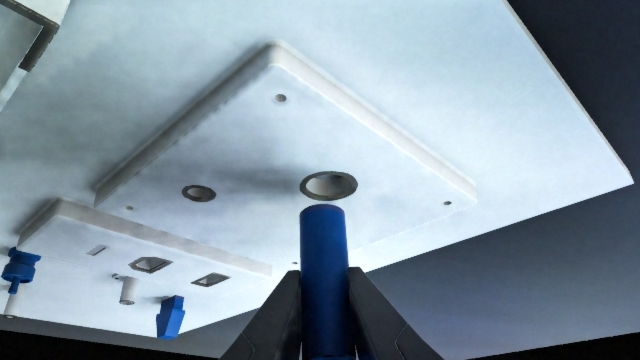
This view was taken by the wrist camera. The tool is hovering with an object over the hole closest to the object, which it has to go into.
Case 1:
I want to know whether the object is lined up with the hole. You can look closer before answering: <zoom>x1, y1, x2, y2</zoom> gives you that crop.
<zoom>180, 30, 510, 360</zoom>
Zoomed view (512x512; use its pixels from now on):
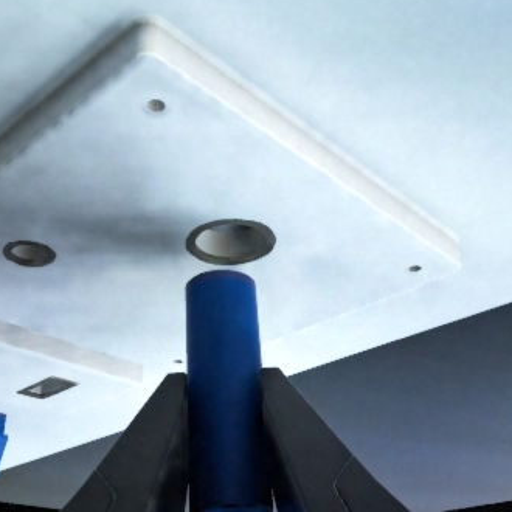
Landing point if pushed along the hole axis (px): (218, 236)
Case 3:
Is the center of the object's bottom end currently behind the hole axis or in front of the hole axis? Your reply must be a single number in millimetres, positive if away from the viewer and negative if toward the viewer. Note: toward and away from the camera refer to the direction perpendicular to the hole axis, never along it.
-3.1
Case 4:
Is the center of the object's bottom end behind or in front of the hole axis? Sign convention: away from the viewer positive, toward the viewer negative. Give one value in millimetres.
-3.1
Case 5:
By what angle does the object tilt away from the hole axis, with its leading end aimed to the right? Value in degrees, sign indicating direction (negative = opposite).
-1
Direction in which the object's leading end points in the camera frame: [-0.04, -0.84, 0.53]
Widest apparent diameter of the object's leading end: 70 px
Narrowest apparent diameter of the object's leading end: 33 px
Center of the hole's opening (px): (230, 243)
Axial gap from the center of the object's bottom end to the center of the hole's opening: 13.0 mm
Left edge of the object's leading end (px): (185, 287)
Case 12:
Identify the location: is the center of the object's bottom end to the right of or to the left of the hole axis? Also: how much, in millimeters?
2.8 mm left
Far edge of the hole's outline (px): (231, 260)
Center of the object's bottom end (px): (220, 285)
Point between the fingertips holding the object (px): (230, 380)
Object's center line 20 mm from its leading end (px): (224, 369)
